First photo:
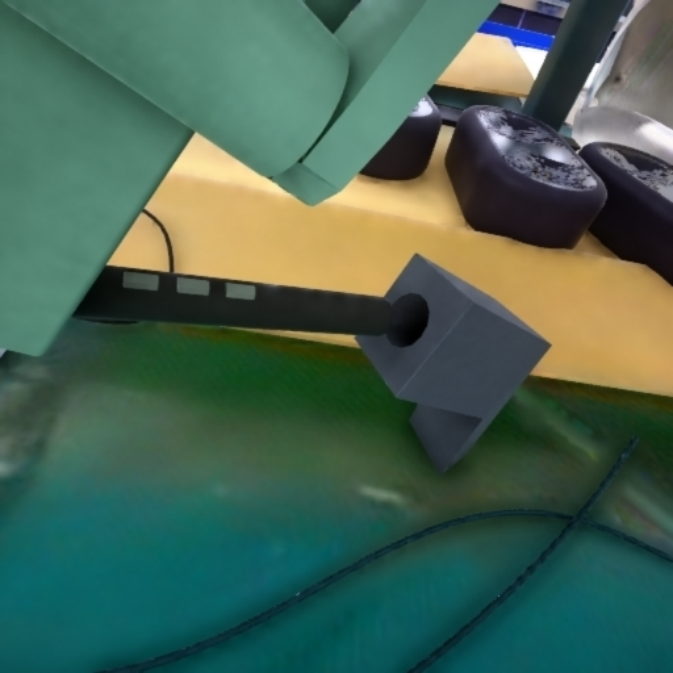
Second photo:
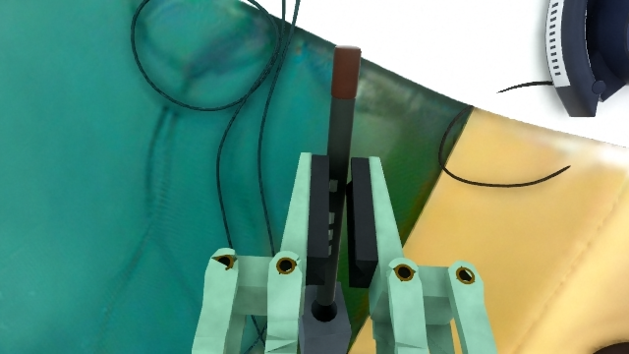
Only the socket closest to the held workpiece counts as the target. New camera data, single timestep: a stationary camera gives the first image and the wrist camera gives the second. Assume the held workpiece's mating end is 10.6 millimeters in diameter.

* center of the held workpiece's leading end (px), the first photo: (383, 316)
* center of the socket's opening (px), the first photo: (405, 320)
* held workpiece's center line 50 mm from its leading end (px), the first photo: (183, 298)
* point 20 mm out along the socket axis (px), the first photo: (352, 297)
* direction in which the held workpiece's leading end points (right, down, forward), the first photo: [0.89, 0.05, 0.46]
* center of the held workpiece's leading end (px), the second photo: (324, 299)
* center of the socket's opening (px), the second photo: (324, 309)
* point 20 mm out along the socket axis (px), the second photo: (326, 291)
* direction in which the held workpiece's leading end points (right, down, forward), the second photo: [-0.05, 0.89, 0.45]
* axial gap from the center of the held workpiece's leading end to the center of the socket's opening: 7.5 mm
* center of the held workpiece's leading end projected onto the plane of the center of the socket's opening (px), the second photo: (324, 306)
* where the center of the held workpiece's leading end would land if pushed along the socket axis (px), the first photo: (402, 324)

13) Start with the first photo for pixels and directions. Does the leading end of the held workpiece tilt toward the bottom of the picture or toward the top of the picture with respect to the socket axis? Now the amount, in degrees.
up, 14°

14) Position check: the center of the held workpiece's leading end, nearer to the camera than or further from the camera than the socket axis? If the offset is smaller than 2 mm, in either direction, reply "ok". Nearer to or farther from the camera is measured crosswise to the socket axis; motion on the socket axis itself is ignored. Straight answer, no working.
ok

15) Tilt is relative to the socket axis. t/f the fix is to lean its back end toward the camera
true

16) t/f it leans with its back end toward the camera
false

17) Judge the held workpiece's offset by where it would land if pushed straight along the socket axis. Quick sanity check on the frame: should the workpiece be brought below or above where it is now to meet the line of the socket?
Above

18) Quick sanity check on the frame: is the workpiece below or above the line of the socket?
Below
